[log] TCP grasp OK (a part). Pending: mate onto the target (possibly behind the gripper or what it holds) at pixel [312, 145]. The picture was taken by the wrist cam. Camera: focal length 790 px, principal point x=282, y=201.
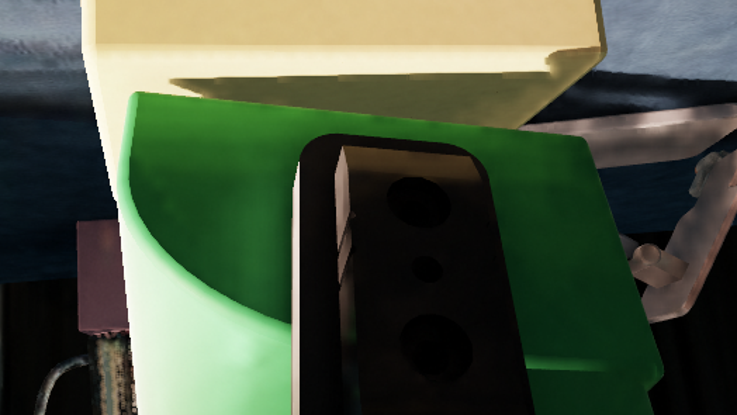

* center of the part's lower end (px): x=330, y=249
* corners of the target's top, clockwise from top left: x=67, y=57, x=623, y=50, x=445, y=193, x=114, y=205
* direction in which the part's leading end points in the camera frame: [-0.01, -0.78, 0.62]
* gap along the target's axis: 18.0 mm
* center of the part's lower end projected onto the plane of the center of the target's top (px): x=321, y=145
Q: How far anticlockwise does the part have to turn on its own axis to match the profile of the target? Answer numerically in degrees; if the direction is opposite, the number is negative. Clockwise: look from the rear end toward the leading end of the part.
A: 0
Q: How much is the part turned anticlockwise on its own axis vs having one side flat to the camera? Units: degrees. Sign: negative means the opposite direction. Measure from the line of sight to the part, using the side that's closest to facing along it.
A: -11
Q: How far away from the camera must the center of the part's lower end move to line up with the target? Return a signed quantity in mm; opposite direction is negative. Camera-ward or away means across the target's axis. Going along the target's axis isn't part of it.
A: -0.6
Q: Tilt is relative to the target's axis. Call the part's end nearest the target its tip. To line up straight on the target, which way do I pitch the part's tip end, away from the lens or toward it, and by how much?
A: Toward the lens, 24°
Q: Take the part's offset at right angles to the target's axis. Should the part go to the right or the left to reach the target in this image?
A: The left
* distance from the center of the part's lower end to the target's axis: 1.7 mm
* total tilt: 25°
